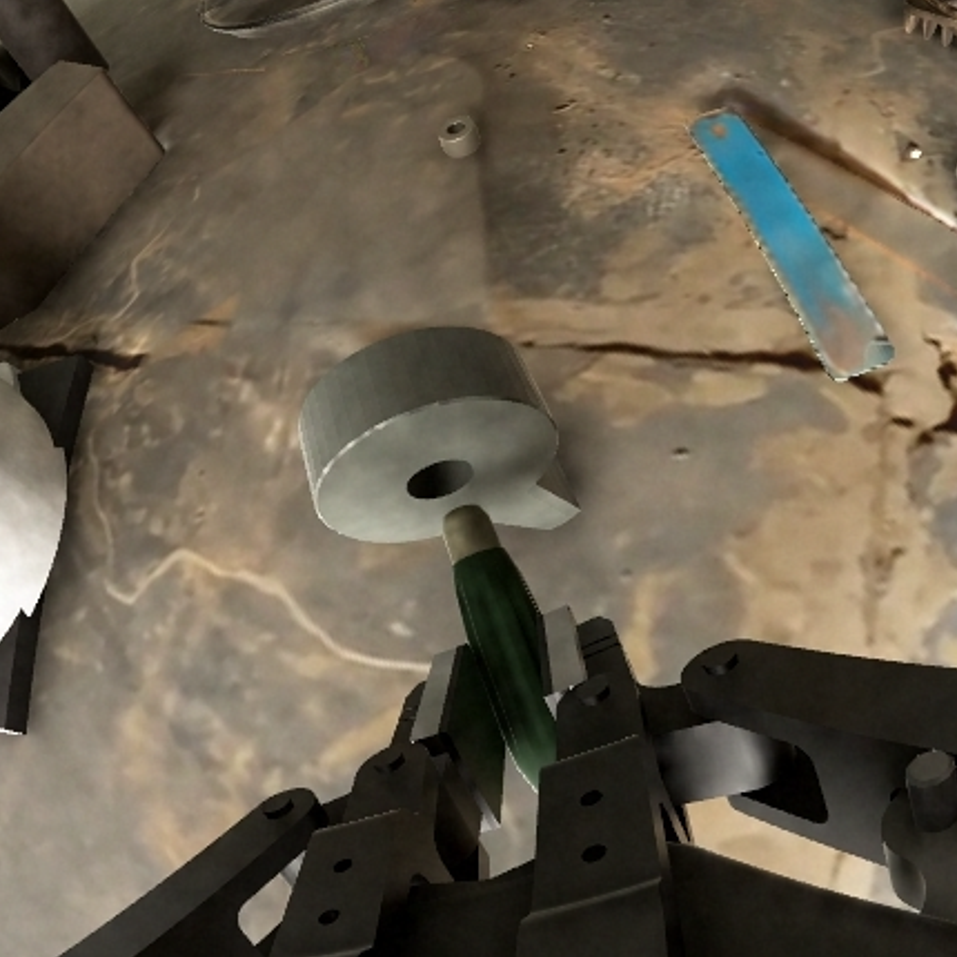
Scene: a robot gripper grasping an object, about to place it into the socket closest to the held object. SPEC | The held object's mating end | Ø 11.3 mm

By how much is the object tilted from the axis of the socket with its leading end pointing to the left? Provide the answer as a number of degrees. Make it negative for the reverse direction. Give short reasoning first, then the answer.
Leading end at (460, 509)
50 mm back along its center line: (540, 721)
If it were straight, that would be at (538, 718)
The difference has a component of 1.5 px to the right
At about 5.08 px/mm, that's 1.5 / 5.08 = 0.3 mm
Its rear end leans asin(0.3 / 50) = 0° that way
=> 0
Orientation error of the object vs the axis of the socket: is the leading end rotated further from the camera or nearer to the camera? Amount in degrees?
Nearer, 7 degrees
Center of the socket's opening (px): (440, 480)
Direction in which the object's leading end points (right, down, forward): [-0.32, -0.77, 0.55]
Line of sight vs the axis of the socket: 61 degrees
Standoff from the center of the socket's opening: 7.6 mm
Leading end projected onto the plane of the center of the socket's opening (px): (450, 481)
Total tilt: 7 degrees
